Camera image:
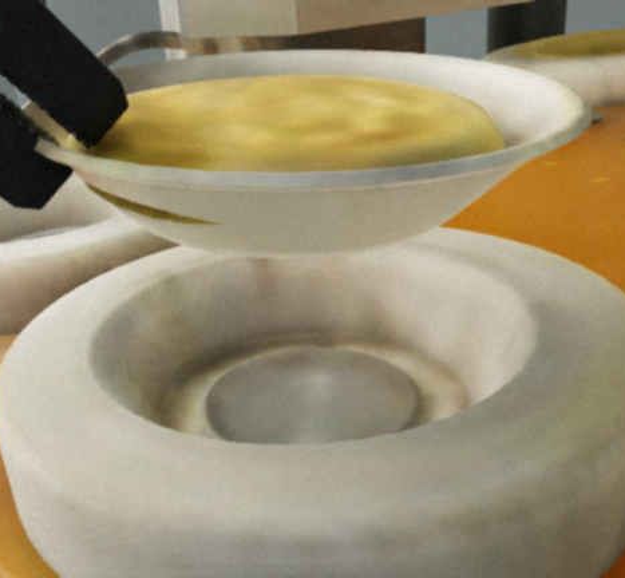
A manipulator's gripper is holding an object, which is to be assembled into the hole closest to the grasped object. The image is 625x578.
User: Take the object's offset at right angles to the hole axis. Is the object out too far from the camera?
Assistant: No
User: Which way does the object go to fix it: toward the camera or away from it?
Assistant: Away from the camera, 6 mm.
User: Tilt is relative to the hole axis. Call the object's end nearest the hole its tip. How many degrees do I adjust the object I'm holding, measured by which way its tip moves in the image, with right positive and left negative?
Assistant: 5°
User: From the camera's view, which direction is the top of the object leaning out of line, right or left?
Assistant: Right
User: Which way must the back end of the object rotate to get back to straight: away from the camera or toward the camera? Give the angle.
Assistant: Away from the camera, 3°
